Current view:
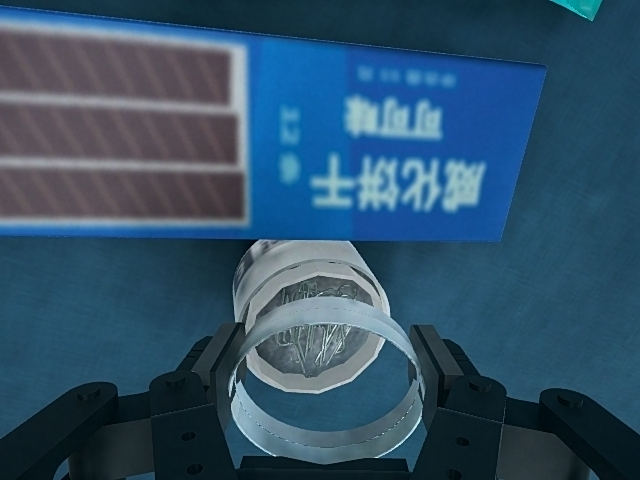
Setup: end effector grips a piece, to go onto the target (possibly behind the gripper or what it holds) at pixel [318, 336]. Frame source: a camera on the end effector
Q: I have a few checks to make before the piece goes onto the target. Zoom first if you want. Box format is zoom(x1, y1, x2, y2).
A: zoom(160, 200, 440, 480)
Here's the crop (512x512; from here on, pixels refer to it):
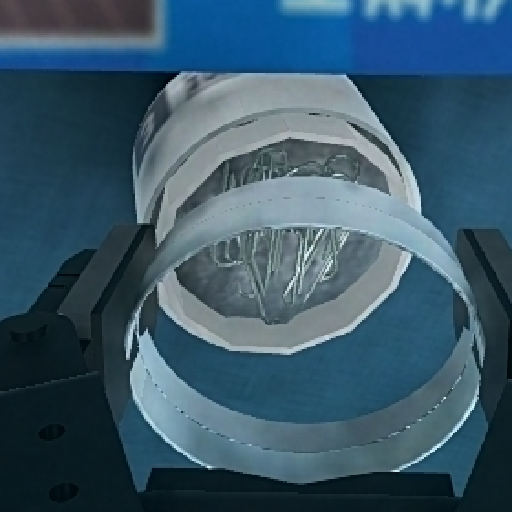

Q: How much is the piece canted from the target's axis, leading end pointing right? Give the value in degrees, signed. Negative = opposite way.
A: +14

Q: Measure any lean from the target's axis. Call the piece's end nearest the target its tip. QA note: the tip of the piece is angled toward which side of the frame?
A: Right
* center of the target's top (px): (290, 249)
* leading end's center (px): (304, 311)
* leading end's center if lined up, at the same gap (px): (308, 298)
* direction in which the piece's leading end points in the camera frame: [0.02, -0.45, 0.89]
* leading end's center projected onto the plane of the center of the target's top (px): (287, 261)
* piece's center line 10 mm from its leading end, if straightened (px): (318, 350)
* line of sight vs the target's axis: 37°

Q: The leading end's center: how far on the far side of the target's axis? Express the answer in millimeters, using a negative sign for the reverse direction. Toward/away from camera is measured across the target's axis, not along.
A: +2.4

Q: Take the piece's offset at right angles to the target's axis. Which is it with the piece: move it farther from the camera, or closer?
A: Move it closer to the camera, 2.4 mm.
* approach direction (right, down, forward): [-0.21, -0.38, 0.90]
